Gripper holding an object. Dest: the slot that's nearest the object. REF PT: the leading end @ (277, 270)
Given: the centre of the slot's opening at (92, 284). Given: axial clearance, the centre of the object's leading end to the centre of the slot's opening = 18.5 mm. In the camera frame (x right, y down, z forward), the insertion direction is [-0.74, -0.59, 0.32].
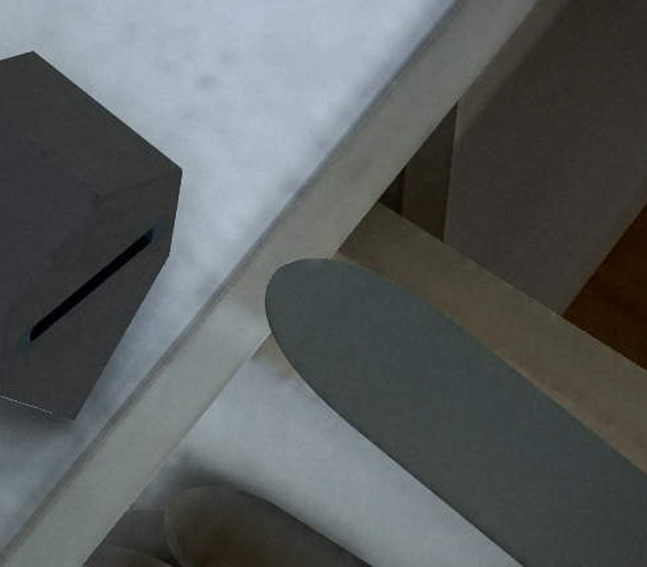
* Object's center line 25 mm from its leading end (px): (408, 377)
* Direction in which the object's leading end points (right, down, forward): [-0.73, -0.60, 0.32]
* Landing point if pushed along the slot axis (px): (181, 194)
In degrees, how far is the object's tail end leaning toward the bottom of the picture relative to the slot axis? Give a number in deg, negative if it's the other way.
+1
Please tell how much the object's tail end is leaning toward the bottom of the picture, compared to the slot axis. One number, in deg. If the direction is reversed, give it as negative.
+1
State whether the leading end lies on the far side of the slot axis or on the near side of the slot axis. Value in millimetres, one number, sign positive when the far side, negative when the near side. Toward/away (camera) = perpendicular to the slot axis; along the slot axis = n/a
+5.5
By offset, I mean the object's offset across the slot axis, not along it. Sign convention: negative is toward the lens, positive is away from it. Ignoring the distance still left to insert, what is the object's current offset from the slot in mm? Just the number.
5.5
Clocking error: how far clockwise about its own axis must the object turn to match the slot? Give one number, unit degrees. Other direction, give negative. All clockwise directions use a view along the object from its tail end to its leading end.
+2
